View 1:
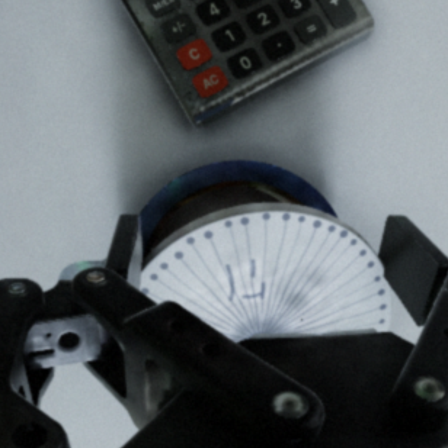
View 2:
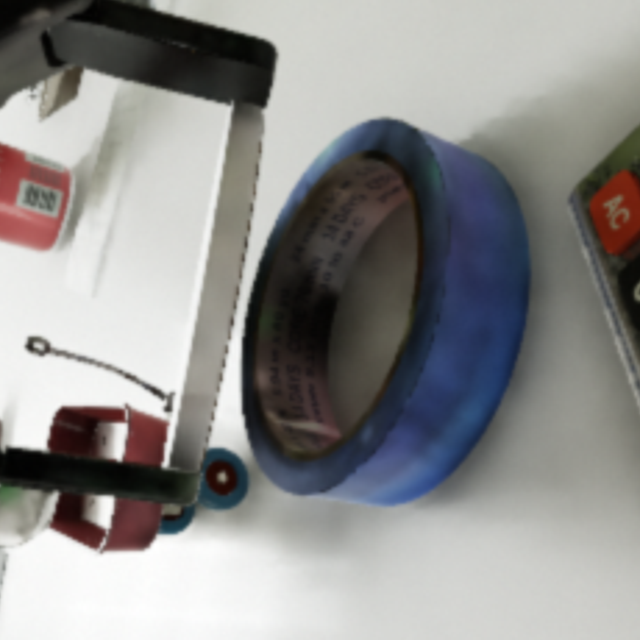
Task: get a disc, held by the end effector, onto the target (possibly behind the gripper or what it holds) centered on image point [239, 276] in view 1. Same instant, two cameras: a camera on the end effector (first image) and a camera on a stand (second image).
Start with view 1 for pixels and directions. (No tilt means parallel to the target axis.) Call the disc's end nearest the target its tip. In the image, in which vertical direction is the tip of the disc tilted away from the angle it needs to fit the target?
Up
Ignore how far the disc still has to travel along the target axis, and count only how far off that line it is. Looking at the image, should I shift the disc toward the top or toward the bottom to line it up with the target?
Shift it toward the top of the image.
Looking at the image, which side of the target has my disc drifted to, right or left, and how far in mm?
Right, 4.2 mm
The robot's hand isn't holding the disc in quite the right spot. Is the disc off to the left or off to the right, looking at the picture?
It's off to the right.
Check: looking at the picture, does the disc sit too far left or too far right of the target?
Too far right
